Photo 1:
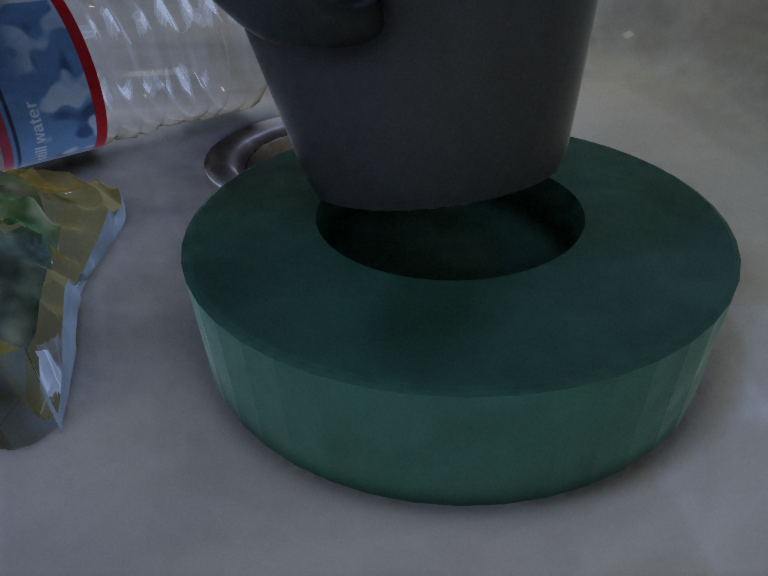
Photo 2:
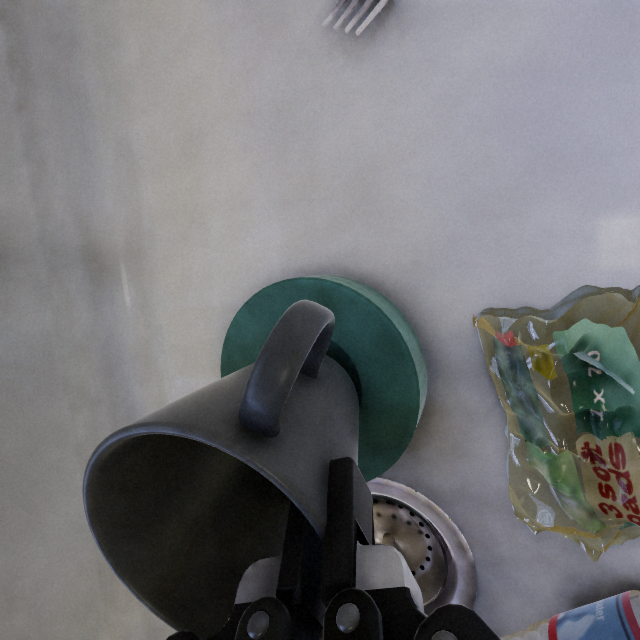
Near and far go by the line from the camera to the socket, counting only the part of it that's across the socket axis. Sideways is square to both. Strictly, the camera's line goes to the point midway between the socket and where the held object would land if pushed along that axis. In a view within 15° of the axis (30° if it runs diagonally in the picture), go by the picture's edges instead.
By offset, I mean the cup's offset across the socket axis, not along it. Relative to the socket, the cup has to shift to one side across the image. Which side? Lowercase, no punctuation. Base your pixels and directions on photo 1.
right
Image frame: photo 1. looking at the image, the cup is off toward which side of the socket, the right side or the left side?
the left side
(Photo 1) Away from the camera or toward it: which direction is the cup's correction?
Toward the camera.
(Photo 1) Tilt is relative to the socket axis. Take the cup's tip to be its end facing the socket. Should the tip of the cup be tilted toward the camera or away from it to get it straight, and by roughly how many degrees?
Away from the camera, 9°
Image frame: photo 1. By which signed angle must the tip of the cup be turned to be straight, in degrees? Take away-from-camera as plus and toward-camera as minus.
+9°
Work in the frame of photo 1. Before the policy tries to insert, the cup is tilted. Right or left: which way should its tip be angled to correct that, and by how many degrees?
Left, 6 degrees
